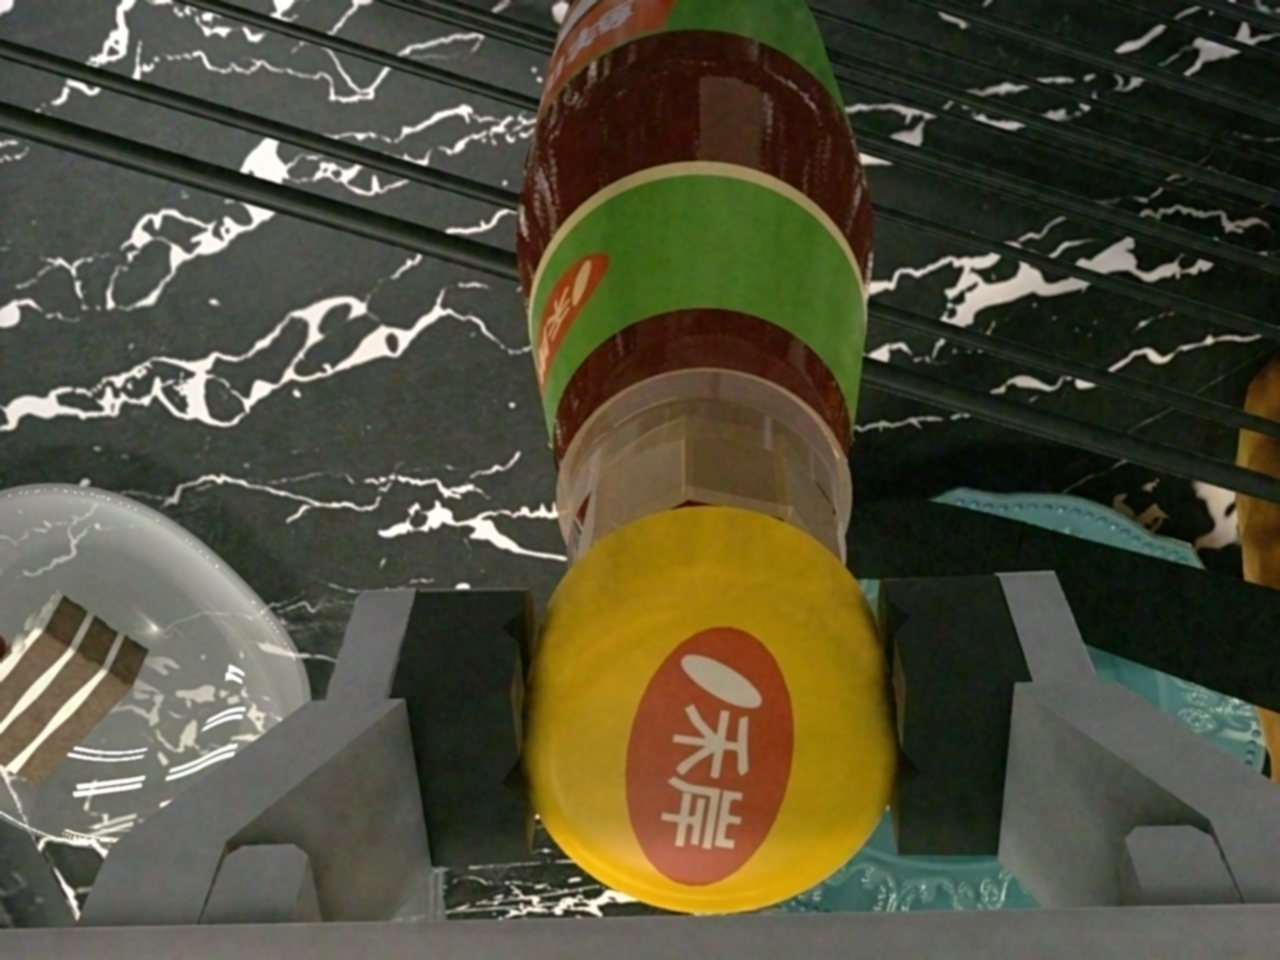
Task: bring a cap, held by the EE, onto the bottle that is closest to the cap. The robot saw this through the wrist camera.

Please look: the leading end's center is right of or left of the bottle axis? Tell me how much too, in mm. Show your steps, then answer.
Leading end at (707, 668), bottle at (707, 603)
Gap along the axis ≈ 7.3 mm
Pushed straight on, it lands at (706, 620)
Its miss has a component of 1.9 px left
Scale that way ≈ 10.72 px/mm
Offset = 1.9 / 10.72 = 0.2 mm
Answer: Left, 0.2 mm
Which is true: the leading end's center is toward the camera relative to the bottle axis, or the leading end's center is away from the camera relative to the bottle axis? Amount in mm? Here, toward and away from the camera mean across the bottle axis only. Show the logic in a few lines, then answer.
Leading end at (707, 668), bottle at (707, 603)
Gap along the axis ≈ 7.3 mm
Pushed straight on, it lands at (706, 620)
Its miss has a component of 17.3 px away from the camera
Scale that way ≈ 8.81 px/mm
Offset = 17.3 / 8.81 = 2.0 mm
Answer: Away, 2.0 mm
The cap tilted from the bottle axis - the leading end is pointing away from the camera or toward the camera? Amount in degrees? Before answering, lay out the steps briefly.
If it were straight, the cap would be seen about 37° from end-on
It's seen about 25° from end-on
Its tail end leans 37 - 25 = 12° toward the camera, so its leading end points away from the camera
Answer: Away, 12 degrees
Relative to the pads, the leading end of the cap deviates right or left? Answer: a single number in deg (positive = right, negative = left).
0
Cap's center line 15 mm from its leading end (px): (709, 747)
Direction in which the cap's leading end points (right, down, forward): [0.03, -0.31, 0.95]
